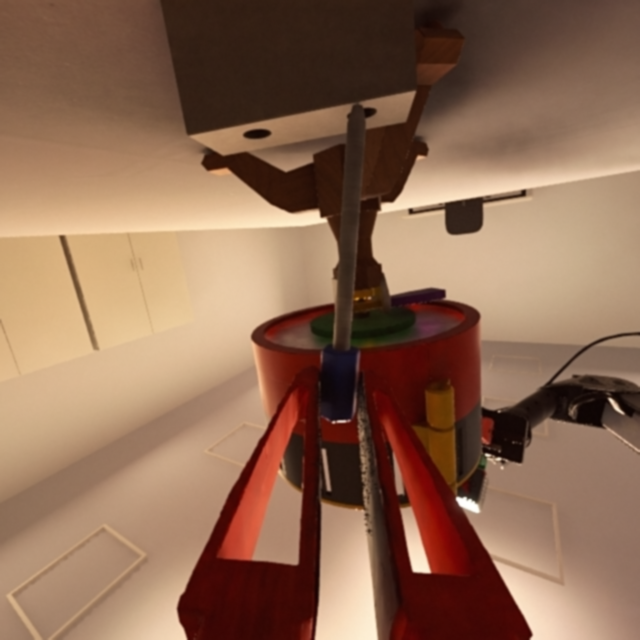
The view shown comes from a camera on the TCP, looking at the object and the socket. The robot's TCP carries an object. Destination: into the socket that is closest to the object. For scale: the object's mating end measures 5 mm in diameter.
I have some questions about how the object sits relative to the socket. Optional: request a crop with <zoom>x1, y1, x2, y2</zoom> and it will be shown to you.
<zoom>250, 50, 440, 240</zoom>
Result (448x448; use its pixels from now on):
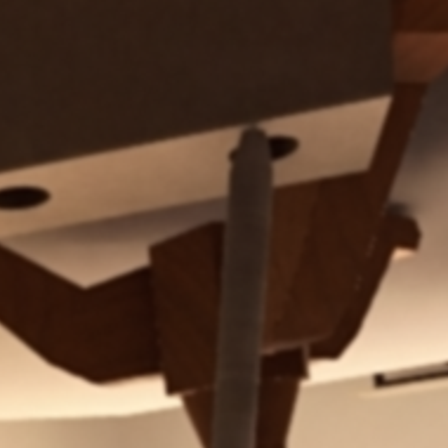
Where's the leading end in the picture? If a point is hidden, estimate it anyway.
(253, 133)
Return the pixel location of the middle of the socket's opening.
(263, 151)
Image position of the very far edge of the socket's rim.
(264, 163)
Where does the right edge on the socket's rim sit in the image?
(299, 143)
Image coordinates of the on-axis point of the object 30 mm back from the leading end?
(234, 414)
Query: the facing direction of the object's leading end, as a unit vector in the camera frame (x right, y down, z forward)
[0.05, -0.98, -0.21]
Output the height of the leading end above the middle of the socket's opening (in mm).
1.2 mm
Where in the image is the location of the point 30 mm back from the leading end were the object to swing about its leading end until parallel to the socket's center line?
(278, 413)
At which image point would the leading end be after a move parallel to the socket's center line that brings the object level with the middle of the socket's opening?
(252, 121)
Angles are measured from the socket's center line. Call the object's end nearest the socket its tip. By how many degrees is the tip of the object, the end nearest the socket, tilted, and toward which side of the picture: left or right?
10° to the right
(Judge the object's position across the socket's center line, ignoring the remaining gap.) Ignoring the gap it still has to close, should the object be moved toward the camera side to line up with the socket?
No
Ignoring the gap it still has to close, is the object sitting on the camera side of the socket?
Yes
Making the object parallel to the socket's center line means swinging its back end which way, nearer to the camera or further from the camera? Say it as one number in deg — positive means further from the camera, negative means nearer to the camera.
3
